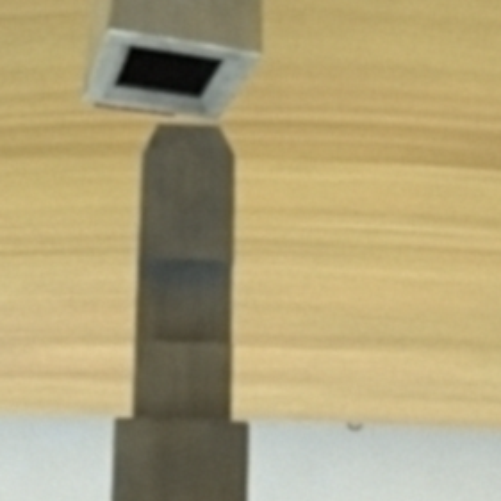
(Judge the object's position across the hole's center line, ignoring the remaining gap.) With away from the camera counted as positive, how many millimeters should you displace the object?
-3 mm

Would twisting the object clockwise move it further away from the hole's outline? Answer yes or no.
No

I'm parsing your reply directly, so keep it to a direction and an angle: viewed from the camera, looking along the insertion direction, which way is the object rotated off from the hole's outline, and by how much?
counterclockwise 13°

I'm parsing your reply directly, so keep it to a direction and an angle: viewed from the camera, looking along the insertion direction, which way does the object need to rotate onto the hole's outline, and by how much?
clockwise 13°

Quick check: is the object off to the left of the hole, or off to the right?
It's off to the right.
